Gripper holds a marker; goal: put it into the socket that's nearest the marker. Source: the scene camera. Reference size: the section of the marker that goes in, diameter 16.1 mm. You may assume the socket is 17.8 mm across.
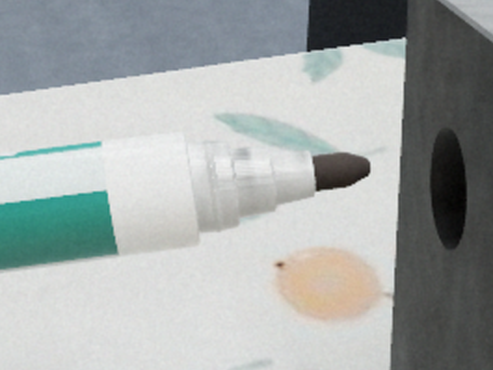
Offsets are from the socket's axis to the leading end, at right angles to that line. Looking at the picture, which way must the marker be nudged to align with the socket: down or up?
Down

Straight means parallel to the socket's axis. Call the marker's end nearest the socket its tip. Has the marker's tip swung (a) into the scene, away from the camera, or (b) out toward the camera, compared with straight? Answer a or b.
b

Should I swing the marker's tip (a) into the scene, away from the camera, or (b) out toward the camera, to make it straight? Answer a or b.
a

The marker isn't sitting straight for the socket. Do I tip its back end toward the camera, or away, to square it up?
Toward

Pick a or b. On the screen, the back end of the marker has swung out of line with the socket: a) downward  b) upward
a
